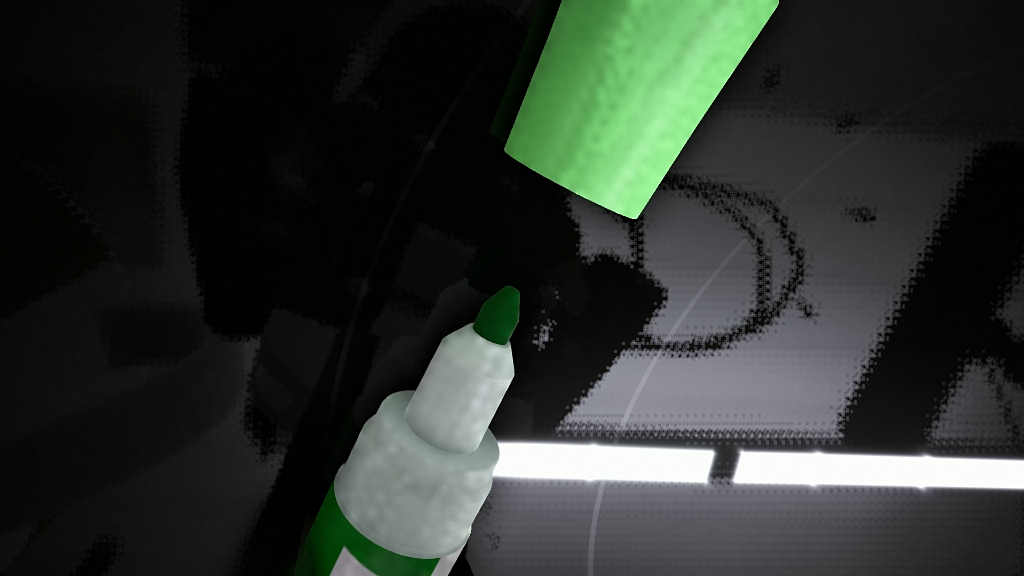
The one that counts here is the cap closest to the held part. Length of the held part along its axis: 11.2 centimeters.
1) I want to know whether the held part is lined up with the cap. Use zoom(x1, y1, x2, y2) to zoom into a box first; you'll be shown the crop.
zoom(240, 20, 750, 530)
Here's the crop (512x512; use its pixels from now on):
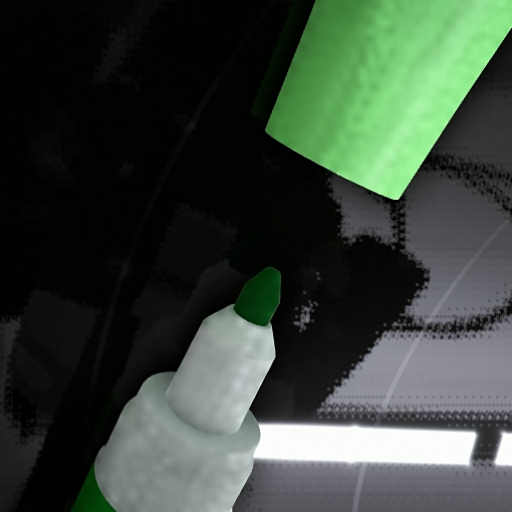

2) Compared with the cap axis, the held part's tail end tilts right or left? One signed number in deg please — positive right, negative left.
0

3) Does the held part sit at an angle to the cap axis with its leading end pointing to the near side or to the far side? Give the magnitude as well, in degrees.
1° to the far side

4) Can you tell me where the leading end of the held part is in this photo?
(274, 269)

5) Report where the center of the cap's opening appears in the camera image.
(331, 164)

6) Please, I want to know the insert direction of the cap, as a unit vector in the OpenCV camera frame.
[0.44, -0.86, -0.26]

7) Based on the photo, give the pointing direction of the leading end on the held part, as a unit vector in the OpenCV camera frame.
[0.44, -0.87, -0.24]

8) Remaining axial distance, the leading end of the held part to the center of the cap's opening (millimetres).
13.1 mm

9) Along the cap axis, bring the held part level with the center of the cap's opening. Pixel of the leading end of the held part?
(330, 162)

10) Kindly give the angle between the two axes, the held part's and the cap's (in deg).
1
